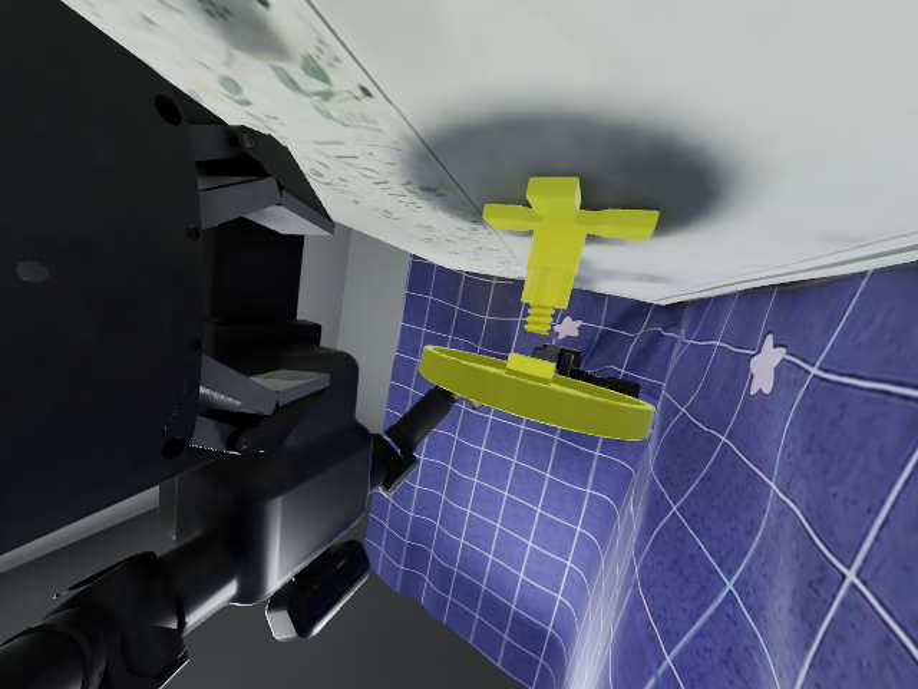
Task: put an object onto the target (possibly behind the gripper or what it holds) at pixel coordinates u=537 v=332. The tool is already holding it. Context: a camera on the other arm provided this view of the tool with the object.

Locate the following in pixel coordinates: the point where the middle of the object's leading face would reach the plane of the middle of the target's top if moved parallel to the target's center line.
(538, 332)

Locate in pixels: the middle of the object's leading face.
(532, 357)

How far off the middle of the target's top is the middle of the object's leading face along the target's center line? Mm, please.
23.7 mm

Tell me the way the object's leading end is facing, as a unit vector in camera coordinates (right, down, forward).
[0.24, -0.97, -0.03]

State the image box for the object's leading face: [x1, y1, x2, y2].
[510, 352, 555, 363]

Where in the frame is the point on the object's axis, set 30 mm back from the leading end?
(524, 389)

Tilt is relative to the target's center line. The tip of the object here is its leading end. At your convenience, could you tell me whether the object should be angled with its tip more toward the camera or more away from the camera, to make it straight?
Toward
